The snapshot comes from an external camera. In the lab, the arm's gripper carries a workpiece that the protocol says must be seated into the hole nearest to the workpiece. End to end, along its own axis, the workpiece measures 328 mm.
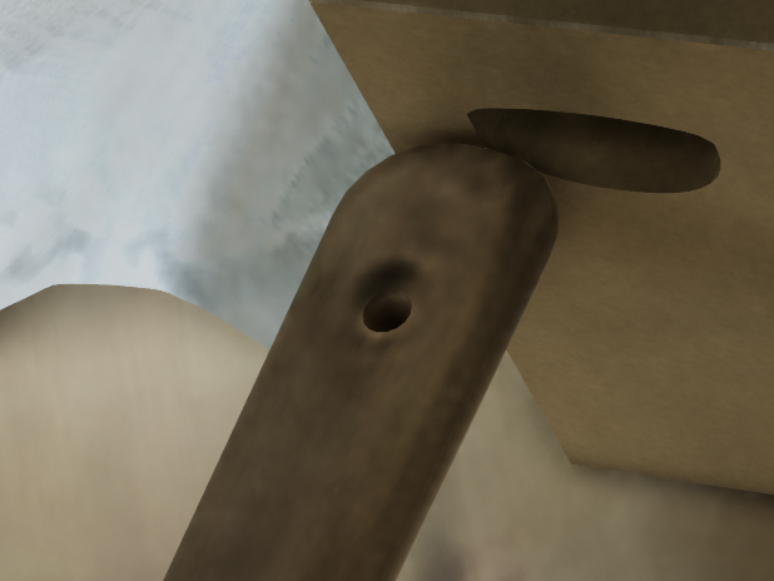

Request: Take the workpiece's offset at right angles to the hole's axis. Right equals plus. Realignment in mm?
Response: 11.6 mm
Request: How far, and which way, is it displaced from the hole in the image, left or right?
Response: 11.6 mm left
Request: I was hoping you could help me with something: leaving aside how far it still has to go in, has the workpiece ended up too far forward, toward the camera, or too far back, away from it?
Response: back
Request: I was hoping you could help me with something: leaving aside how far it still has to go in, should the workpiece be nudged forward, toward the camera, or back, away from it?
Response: forward
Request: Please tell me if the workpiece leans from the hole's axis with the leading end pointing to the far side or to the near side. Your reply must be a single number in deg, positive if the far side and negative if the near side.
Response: 1
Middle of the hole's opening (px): (600, 152)
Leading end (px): (481, 169)
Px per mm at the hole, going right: 8.8
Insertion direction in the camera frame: [0.36, -0.79, 0.51]
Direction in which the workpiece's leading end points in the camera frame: [0.36, -0.78, 0.52]
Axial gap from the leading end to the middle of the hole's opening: 2.2 mm
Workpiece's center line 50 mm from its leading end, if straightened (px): (314, 526)
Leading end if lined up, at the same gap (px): (594, 167)
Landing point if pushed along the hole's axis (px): (488, 154)
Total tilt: 1°
